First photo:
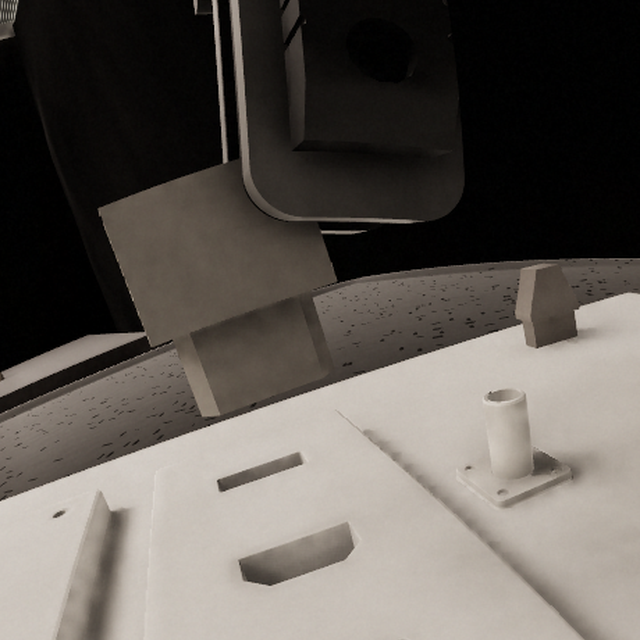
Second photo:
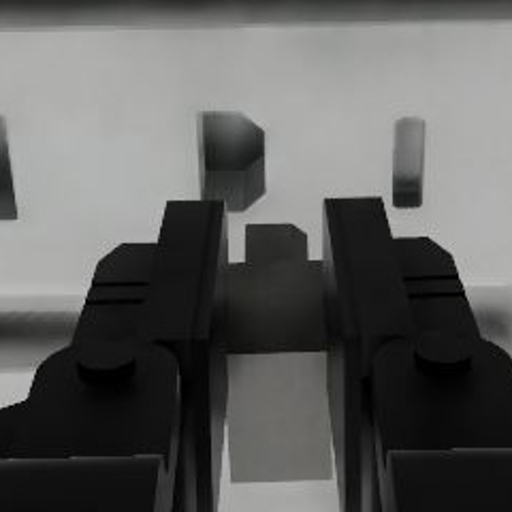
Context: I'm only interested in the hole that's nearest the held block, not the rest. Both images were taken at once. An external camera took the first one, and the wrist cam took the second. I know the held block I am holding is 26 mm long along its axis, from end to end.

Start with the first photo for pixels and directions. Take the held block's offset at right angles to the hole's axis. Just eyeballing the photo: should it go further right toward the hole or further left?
It should go further left.
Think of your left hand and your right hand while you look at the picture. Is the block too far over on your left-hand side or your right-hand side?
It's too far over on the right-hand side.
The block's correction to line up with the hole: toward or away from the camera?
Away
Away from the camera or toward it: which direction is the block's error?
Toward the camera.
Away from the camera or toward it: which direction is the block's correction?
Away from the camera.
